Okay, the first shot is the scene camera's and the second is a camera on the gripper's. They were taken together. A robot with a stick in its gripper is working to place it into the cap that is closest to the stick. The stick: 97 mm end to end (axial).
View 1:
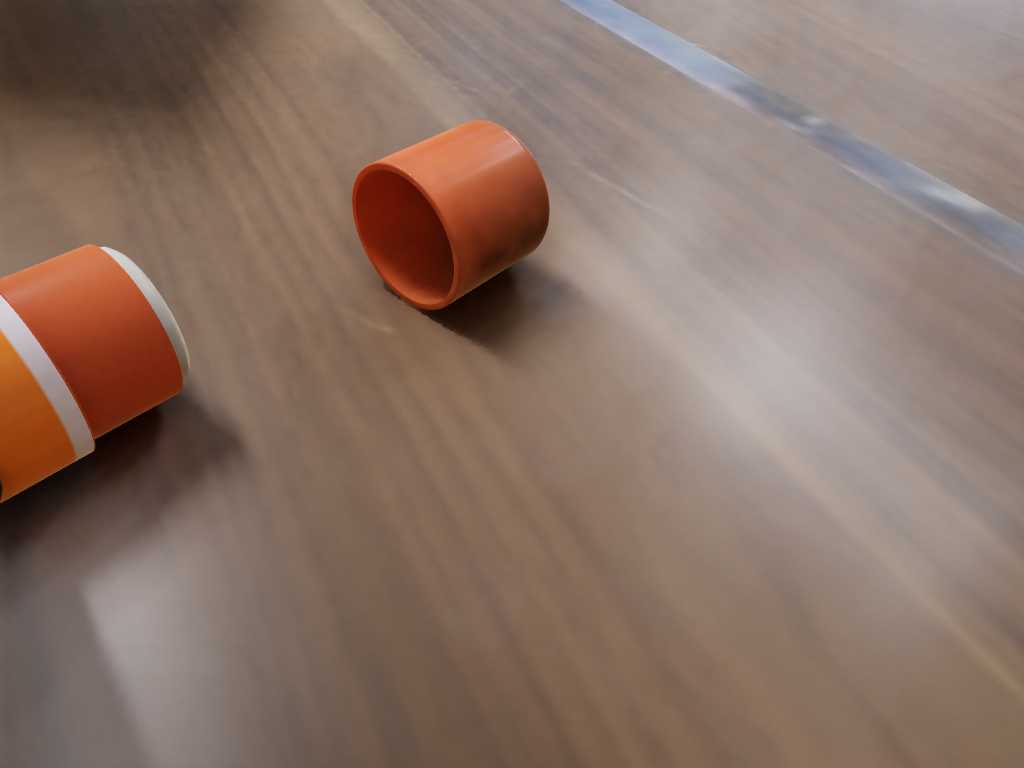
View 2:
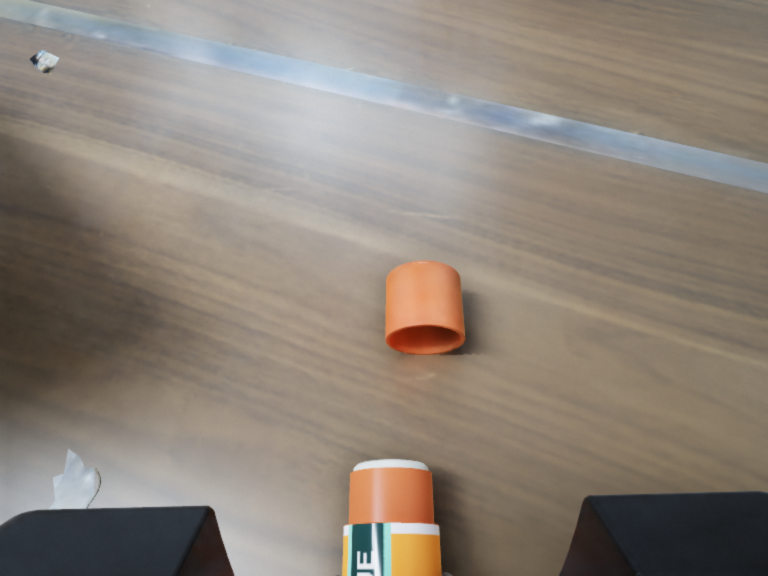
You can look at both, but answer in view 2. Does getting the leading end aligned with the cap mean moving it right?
Yes

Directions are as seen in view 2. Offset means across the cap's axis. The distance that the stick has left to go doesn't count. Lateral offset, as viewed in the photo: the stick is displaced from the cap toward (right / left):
Left

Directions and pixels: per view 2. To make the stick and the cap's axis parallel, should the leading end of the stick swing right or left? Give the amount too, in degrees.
Right, 1°

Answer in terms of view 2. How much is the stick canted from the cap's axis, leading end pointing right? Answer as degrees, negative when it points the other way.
-1

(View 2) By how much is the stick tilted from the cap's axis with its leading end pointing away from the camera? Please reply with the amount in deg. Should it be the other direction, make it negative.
1
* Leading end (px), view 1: (147,314)
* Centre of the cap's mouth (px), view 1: (402,239)
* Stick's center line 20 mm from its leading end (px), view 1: (10,379)
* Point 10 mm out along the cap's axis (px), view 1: (358,263)
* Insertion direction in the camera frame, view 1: [0.66, -0.50, 0.56]
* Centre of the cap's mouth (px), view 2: (425,340)
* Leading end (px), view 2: (390,465)
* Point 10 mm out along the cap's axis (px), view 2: (426,368)
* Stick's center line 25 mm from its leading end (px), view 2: (391,558)
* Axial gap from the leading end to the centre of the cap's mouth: 41.0 mm
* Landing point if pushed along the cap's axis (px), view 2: (391,340)
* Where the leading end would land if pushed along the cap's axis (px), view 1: (358,213)
